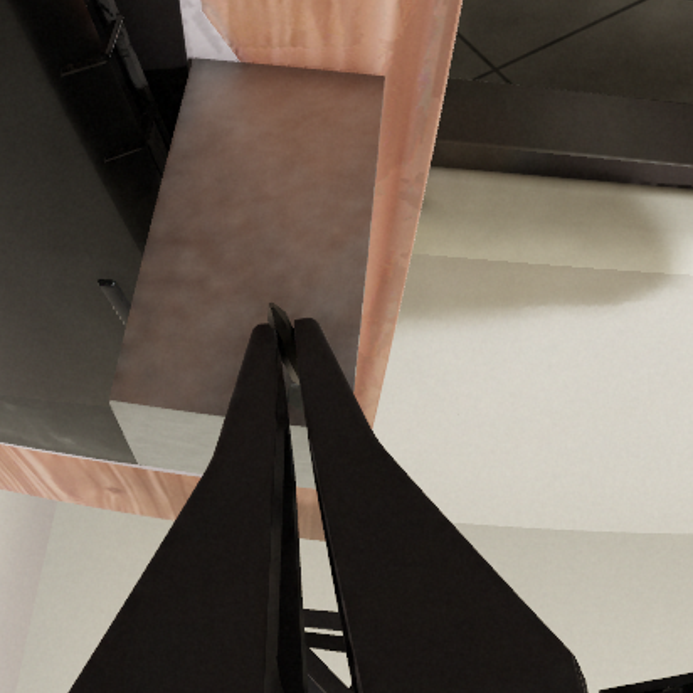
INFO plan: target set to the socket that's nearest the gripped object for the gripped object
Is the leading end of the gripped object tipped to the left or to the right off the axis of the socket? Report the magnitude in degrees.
10 degrees right
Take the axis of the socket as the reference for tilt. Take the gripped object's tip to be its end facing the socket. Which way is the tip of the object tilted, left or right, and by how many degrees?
Right, 10 degrees
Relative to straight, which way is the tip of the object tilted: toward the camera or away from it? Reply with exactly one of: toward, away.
away
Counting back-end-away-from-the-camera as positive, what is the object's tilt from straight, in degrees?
-2 degrees
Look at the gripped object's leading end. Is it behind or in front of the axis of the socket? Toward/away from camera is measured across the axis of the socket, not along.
In front
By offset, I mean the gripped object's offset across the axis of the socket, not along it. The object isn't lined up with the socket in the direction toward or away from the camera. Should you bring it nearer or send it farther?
Farther
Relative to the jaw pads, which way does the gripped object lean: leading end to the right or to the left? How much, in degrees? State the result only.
7 degrees right
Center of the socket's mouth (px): (303, 395)
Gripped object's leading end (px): (304, 375)
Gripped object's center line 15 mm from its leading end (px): (288, 340)
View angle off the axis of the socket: 22 degrees
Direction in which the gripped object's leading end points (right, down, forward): [0.18, 0.58, 0.79]
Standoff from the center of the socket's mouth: 17.9 mm
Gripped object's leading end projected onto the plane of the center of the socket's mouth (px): (303, 412)
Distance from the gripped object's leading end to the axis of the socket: 3.5 mm
